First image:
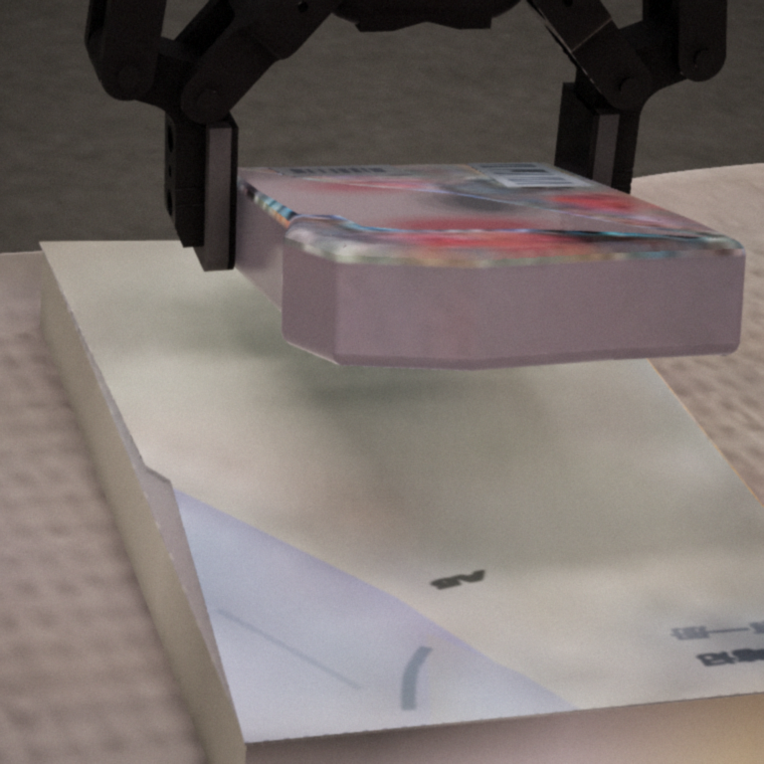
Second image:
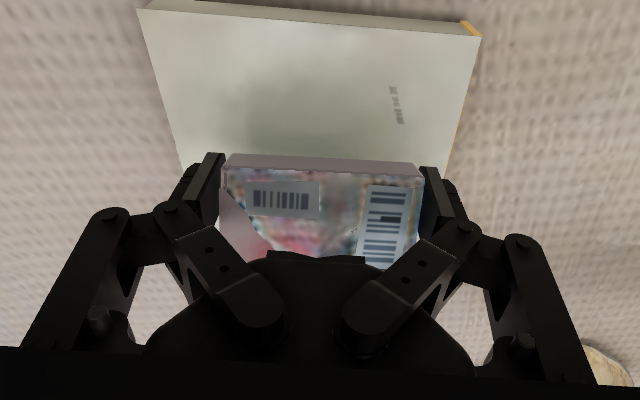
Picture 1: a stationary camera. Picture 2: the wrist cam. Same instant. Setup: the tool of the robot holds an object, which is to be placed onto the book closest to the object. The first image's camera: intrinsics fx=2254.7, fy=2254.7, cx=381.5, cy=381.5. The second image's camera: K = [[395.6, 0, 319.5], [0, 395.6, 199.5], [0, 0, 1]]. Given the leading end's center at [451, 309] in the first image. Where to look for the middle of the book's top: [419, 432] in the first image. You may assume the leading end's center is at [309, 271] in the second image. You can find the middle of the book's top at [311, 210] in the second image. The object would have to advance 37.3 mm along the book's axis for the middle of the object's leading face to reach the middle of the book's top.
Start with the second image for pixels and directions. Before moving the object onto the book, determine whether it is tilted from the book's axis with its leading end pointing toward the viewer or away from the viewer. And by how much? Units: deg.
Away, 17°

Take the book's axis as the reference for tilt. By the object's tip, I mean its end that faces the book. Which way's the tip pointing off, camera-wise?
Away from the camera.

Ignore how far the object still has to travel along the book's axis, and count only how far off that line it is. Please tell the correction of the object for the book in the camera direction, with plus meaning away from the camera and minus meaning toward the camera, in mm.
-9.1 mm
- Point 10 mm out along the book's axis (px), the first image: [424, 395]
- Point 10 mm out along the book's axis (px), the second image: [310, 222]
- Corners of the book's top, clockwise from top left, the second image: [136, 10], [488, 18], [406, 319], [213, 317]
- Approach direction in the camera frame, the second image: [0.00, -0.63, 0.78]
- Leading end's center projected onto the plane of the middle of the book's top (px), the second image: [311, 222]
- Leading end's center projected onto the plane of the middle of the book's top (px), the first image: [431, 452]
